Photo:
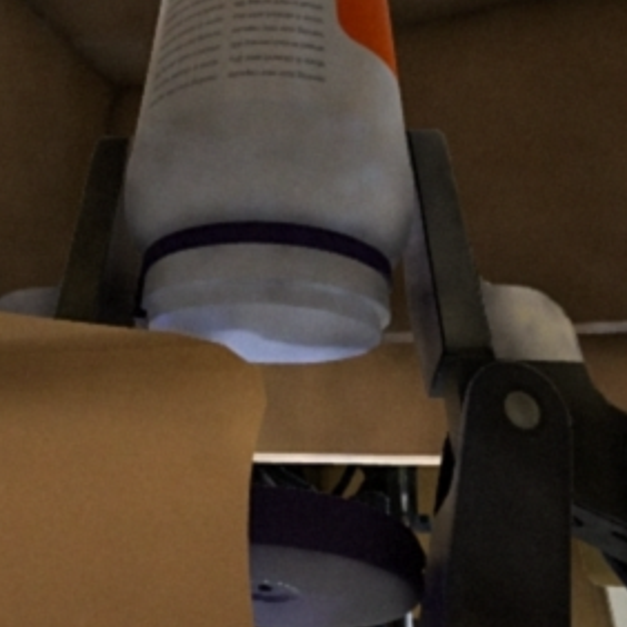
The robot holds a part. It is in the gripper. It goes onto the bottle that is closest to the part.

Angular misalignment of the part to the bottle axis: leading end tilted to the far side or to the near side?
far side
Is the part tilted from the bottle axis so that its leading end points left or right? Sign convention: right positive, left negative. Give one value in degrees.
0
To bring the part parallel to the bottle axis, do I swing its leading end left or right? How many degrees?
0°
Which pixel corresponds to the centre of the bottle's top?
[264, 338]
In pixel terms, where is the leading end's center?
[263, 541]
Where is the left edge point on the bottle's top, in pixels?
[147, 331]
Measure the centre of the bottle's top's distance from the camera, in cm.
10.7 cm
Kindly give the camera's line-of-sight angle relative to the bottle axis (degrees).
77
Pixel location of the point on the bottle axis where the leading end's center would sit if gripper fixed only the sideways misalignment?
[257, 540]
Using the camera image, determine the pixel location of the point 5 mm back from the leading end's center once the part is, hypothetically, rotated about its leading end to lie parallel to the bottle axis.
[262, 595]
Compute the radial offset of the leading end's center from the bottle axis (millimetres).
3.2
